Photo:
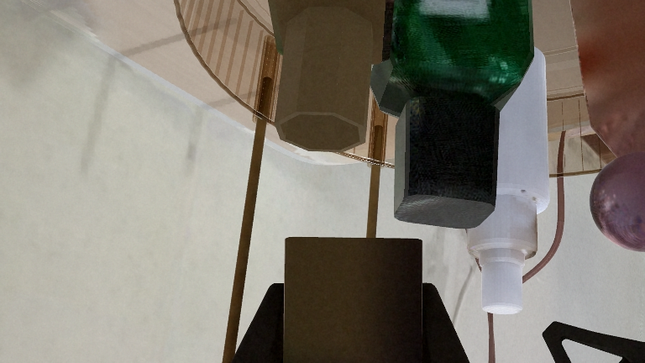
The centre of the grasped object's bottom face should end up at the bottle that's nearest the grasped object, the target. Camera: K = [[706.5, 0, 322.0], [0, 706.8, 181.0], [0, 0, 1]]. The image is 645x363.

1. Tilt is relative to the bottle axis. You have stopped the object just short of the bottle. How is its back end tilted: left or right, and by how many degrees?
Right, 4°
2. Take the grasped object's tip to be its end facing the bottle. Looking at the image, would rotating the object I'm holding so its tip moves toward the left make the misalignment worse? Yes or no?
Yes
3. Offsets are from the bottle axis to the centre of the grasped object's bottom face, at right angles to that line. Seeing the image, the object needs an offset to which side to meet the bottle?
The left
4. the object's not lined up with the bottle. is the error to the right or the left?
to the right
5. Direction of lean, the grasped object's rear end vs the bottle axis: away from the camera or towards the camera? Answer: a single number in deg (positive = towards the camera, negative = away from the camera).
+1
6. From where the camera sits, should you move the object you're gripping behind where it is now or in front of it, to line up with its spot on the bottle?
Behind
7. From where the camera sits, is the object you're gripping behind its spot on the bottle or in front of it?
In front
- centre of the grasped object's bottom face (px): (352, 260)
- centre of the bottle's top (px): (320, 133)
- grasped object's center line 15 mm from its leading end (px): (352, 329)
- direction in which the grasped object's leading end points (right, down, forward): [0.02, -0.92, 0.40]
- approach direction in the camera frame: [0.09, -0.92, 0.38]
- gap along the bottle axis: 34.3 mm
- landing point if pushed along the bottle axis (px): (364, 120)
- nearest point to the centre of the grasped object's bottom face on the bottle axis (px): (306, 267)
